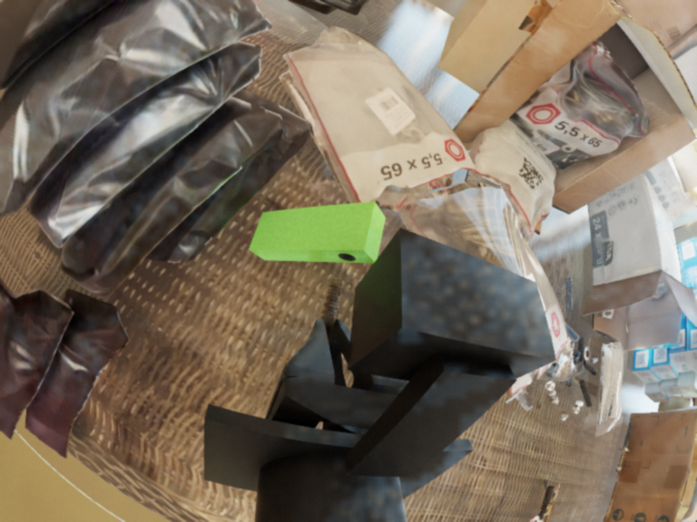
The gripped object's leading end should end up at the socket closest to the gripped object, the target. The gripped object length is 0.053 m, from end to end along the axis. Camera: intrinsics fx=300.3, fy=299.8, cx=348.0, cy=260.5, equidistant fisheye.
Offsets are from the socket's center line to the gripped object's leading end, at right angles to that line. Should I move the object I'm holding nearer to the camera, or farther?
I should move it nearer.
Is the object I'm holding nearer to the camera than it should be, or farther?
It's farther than it should be.
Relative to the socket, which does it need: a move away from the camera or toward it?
toward
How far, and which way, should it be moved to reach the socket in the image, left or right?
2.5 mm right
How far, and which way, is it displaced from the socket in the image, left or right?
2.5 mm left
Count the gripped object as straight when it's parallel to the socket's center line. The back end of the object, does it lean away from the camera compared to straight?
Yes
